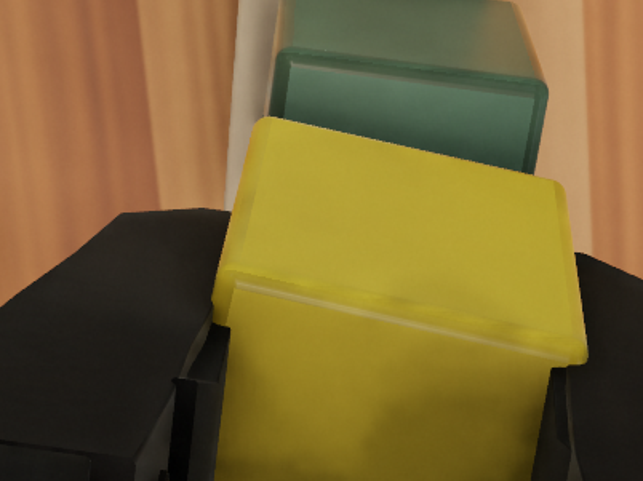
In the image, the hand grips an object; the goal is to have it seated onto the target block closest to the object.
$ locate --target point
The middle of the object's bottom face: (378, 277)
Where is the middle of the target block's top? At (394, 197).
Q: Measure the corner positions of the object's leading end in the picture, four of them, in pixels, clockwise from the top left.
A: (257, 108), (569, 178), (493, 437), (199, 371)

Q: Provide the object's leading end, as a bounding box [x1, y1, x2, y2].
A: [199, 108, 569, 437]

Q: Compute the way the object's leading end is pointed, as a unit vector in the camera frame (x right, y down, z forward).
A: [0.08, -0.34, 0.94]

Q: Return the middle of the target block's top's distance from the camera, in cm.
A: 19.0 cm

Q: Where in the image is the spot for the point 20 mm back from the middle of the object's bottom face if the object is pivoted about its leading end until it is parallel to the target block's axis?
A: (385, 380)

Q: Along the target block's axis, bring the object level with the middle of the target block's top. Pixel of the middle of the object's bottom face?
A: (373, 195)

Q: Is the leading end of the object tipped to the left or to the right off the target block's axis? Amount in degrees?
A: right, 4°

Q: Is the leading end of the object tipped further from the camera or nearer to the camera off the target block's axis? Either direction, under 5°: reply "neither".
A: neither

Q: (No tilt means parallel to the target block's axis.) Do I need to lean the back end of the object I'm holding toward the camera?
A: Yes.

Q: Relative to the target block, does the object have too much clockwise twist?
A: Yes.

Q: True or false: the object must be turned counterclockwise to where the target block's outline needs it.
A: True

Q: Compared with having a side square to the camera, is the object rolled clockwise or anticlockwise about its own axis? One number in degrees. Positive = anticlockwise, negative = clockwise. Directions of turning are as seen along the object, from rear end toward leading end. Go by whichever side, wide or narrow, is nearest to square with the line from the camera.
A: -9

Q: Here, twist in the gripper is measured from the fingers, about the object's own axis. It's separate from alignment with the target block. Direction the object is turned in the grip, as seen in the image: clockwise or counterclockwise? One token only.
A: clockwise

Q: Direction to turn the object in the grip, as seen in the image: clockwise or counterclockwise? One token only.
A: counterclockwise

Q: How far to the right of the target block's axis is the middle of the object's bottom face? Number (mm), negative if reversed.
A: -2.1

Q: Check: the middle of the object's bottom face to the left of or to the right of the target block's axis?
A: left
